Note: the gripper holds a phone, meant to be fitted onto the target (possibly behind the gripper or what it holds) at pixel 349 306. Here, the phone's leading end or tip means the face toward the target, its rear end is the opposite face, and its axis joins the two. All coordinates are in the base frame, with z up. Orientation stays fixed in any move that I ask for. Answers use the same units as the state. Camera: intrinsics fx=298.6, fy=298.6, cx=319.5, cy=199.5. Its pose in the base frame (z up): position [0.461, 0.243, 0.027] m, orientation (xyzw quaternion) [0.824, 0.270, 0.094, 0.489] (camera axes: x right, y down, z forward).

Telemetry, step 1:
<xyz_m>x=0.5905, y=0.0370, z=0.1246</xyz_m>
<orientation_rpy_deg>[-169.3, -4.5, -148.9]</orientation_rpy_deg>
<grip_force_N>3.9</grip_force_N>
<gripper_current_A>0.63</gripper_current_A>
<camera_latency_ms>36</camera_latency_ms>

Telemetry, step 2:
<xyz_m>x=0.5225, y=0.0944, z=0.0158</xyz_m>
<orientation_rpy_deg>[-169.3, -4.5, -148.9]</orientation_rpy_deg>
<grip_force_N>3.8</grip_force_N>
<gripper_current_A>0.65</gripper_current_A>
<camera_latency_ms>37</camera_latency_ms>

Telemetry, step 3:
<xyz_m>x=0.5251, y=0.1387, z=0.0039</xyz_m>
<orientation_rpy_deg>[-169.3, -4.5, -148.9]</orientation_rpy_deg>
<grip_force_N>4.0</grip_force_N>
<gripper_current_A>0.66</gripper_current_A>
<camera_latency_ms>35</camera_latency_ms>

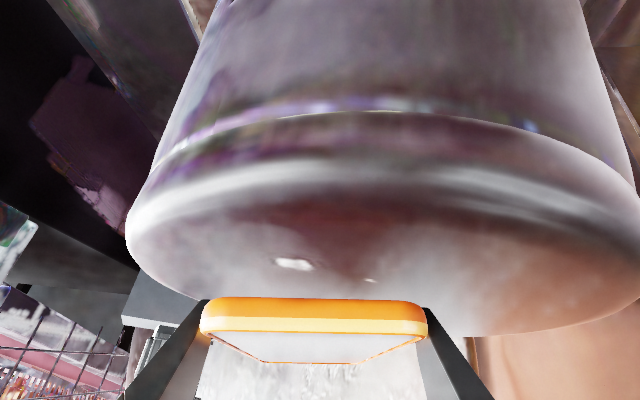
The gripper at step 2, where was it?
x=0.5225, y=0.0944, z=0.0158
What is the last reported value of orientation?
[-169.3, -4.5, -148.9]
